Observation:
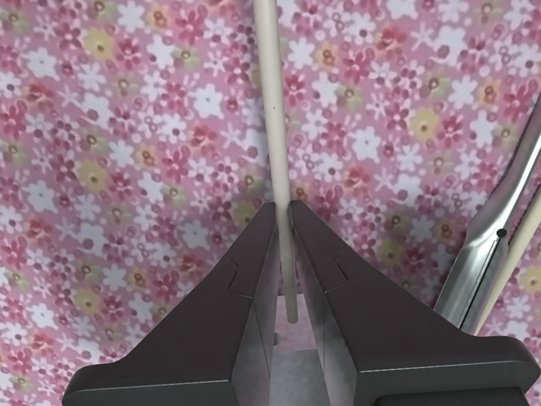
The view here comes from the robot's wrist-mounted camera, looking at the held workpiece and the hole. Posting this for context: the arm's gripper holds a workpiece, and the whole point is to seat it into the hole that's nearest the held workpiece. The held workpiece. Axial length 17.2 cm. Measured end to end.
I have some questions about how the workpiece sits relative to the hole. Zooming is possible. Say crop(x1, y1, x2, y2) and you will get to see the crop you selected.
crop(220, 260, 350, 390)
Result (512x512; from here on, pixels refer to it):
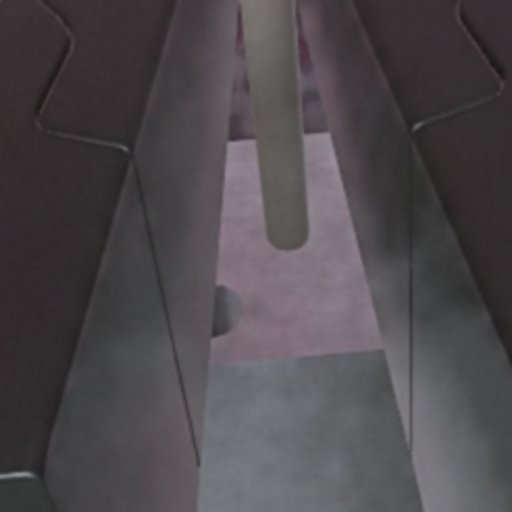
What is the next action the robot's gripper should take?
Tilt the workpiece's tail end 12° further from the camera, pivoting on its leading end. Move the workpiece 10.0 mm to the left and 3.0 mm further from the camera. Then slide it straight in.
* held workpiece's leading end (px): [288, 237]
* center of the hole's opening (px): [199, 311]
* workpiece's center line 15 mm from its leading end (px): [278, 122]
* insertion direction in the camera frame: [0.11, 0.95, 0.28]
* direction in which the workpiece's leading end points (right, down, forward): [0.09, 0.88, 0.47]
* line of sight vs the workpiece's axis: 45°
